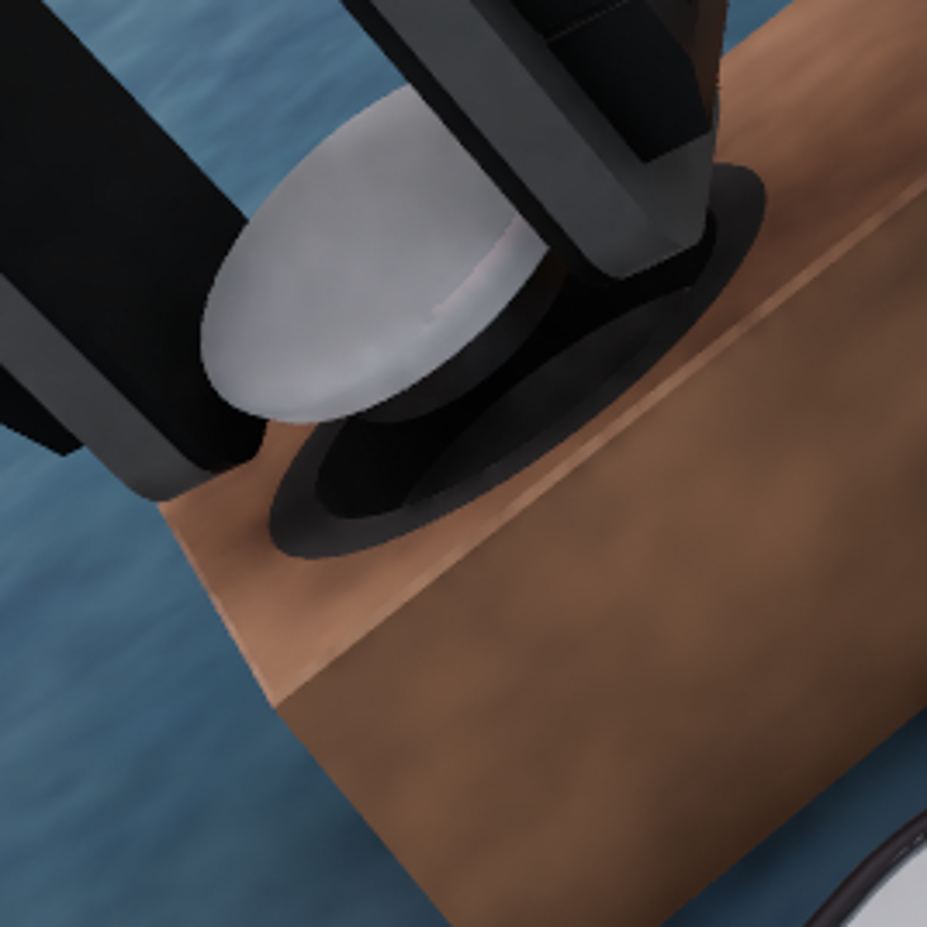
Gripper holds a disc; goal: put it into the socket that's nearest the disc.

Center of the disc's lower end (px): (455, 309)
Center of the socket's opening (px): (514, 354)
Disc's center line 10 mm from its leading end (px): (362, 210)
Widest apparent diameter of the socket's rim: 491 px
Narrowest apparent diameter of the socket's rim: 148 px
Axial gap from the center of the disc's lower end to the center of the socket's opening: 5.3 mm
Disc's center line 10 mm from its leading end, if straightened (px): (366, 191)
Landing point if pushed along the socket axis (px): (502, 370)

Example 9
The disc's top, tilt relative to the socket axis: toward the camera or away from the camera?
Toward

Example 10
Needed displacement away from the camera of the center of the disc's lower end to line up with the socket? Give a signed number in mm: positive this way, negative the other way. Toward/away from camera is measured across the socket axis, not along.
1.1

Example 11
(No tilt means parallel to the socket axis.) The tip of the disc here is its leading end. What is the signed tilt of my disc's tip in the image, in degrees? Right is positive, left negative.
5°

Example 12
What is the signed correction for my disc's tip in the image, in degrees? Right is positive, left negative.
-5°
